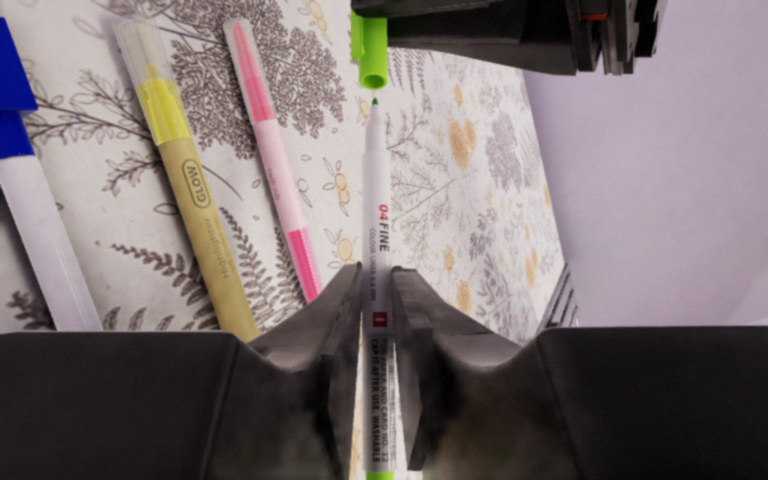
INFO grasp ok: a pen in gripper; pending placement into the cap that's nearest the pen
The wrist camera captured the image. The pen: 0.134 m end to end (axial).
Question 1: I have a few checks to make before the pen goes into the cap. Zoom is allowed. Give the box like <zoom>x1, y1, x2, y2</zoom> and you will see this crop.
<zoom>300, 20, 440, 160</zoom>
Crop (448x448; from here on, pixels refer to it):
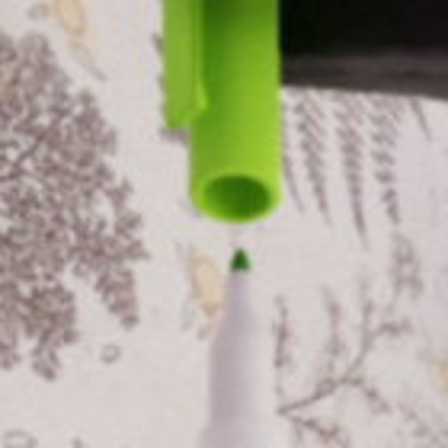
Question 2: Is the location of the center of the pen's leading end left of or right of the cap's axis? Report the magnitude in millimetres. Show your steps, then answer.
Leading end at [240, 250], cap at [234, 197]
Gap along the axis ≈ 9.4 mm
Pushed straight in, it lands at [239, 180]
Its miss has a component of 4.8 px right
Scale that way ≈ 8.4 px/mm
Offset = 4.8 / 8.4 = 0.6 mm
Answer: 0.6 mm right
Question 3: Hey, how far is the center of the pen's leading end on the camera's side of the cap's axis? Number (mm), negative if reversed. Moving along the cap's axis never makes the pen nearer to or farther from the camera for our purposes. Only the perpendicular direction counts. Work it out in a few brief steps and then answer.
Leading end at [240, 250], cap at [234, 197]
Gap along the axis ≈ 9.4 mm
Pushed straight in, it lands at [239, 180]
Its miss has a component of 17.1 px closer to the camera
Scale that way ≈ 5.1 px/mm
Offset = 17.1 / 5.1 = 3.4 mm
Answer: 3.4
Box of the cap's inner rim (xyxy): [200, 175, 269, 217]
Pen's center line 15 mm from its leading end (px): [241, 367]
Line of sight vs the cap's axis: 55°
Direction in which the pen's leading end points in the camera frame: [-0.02, -0.97, 0.26]
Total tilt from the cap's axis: 0°
